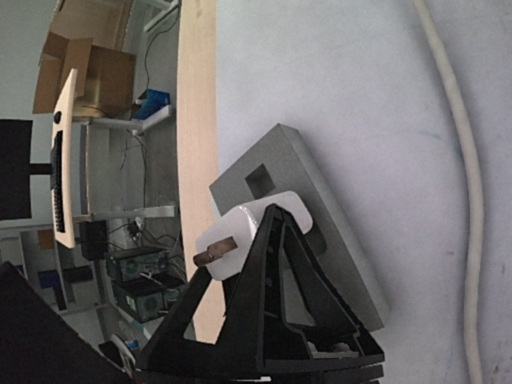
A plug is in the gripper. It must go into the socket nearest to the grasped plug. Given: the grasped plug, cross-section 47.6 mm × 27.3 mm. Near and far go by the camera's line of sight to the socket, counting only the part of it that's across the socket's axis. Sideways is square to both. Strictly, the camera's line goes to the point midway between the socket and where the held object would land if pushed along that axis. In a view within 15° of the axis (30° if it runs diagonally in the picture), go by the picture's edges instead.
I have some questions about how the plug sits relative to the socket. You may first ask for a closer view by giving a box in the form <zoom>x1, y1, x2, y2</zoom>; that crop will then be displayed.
<zoom>160, 120, 380, 340</zoom>
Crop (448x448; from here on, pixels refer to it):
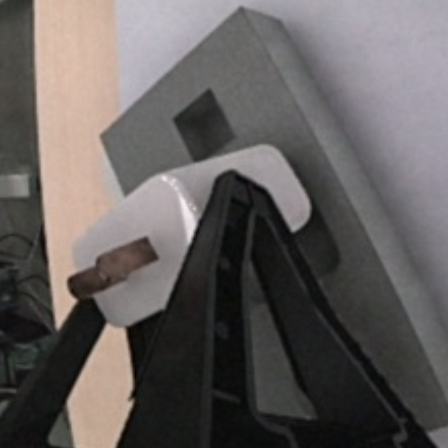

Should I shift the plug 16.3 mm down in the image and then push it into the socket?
Not yet. Tilt the plug's rear end 6 degrees up in the image, pivoting on its leading end. Then make that move, and slide it straight in.

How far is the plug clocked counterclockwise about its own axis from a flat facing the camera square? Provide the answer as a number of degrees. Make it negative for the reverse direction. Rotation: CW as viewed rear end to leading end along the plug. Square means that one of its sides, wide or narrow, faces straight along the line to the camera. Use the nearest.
6

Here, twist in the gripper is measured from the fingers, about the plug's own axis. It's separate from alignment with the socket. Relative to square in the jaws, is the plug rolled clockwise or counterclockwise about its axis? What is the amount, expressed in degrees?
0 degrees

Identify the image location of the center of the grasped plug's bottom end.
(241, 211)

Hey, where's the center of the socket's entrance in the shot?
(266, 257)

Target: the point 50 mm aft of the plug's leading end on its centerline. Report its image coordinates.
(132, 260)

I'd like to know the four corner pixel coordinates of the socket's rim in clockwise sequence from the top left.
(197, 248), (305, 182), (347, 266), (231, 320)

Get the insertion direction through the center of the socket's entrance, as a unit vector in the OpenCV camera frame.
[0.62, -0.03, 0.78]

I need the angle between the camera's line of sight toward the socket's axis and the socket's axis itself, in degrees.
34 degrees

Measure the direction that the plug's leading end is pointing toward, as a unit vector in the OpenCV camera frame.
[0.59, -0.14, 0.80]

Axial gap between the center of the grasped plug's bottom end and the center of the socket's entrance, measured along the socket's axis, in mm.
5.8 mm

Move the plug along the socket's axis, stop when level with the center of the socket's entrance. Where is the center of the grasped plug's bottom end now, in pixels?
(251, 208)

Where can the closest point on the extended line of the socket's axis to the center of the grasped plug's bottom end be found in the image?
(256, 261)
